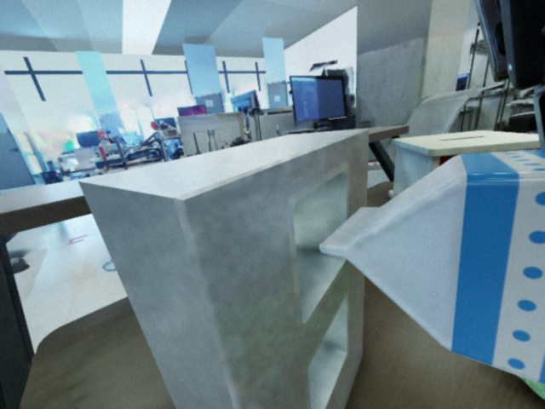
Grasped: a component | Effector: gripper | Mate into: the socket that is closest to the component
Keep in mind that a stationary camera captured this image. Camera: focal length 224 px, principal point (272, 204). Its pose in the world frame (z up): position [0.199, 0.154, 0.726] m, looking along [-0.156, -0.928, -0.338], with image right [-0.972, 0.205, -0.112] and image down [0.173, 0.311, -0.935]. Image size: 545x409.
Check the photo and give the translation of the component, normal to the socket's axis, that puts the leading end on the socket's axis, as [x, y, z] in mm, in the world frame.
[2.7, 2.4, -4.5]

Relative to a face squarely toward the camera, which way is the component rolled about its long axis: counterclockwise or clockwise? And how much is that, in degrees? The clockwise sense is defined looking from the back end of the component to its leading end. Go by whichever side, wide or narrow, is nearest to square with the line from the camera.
counterclockwise, 22.0°

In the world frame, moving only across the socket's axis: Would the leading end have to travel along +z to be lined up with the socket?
no

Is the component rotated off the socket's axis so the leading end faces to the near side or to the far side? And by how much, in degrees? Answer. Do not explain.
far side, 2.6°

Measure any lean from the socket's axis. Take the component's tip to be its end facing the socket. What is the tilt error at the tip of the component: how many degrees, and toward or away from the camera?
2.6° away from the camera

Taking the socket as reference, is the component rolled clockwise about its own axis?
yes

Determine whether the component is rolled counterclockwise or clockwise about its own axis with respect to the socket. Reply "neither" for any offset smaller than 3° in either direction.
clockwise

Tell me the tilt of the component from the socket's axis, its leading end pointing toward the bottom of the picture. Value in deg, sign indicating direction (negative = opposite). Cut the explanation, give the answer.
+3.2

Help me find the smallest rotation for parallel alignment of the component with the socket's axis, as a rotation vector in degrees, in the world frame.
[-3, -3, 1]

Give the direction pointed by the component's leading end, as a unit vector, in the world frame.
[0.66, -0.75, -0.07]

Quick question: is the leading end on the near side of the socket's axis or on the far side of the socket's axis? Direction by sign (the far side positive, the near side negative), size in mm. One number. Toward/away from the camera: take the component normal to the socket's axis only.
+0.9
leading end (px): (342, 225)
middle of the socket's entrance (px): (327, 239)
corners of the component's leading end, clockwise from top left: (317, 243), (359, 206), (360, 213), (318, 253)
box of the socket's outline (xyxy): [291, 168, 347, 327]
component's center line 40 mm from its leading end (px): (510, 244)
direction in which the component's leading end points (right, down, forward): [-0.79, -0.05, 0.61]
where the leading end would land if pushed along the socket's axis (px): (330, 223)
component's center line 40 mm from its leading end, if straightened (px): (507, 253)
